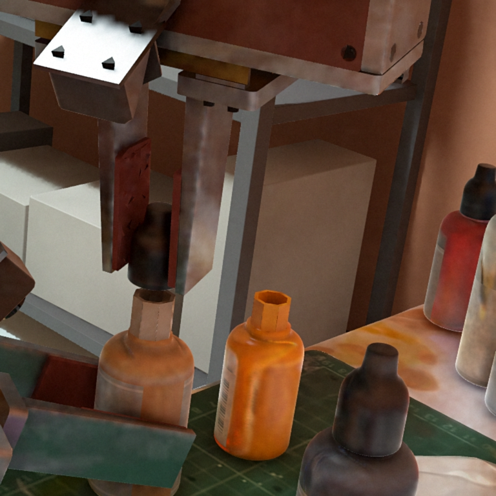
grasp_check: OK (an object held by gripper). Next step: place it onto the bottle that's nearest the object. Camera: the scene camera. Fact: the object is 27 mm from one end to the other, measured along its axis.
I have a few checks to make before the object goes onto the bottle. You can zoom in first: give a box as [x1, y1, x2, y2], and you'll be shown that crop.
[90, 180, 250, 340]
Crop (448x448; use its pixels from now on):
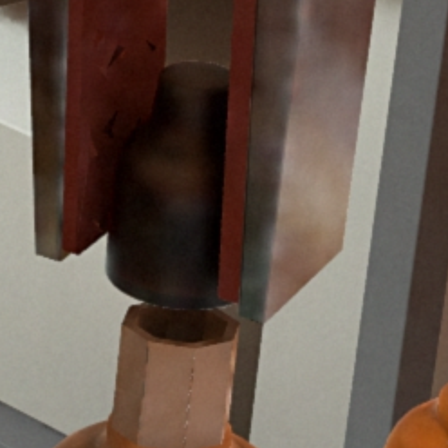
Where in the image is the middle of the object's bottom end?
(182, 276)
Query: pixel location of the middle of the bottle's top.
(180, 322)
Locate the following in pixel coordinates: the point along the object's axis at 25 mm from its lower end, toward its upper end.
(198, 91)
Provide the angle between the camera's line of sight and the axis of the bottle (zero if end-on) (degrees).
66°
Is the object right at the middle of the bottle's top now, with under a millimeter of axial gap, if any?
no
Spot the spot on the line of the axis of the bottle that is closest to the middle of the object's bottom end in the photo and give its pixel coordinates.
(184, 286)
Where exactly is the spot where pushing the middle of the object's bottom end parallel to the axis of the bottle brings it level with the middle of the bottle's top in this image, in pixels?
(178, 311)
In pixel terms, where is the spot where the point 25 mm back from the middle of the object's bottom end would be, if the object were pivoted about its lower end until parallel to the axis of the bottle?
(203, 87)
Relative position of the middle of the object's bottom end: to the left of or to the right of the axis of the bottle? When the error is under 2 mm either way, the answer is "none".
none
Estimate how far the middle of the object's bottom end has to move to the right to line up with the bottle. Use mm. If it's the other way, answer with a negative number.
0.4
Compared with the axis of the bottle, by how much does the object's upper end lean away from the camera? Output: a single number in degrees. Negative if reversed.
-3
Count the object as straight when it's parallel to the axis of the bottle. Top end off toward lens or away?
toward
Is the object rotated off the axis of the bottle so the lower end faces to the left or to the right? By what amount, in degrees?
right, 1°
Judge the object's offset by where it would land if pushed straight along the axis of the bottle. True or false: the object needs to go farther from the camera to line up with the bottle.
False
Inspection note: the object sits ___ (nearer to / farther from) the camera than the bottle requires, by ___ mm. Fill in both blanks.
Farther from, 3.1 mm
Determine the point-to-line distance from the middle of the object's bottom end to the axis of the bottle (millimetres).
3.1 mm
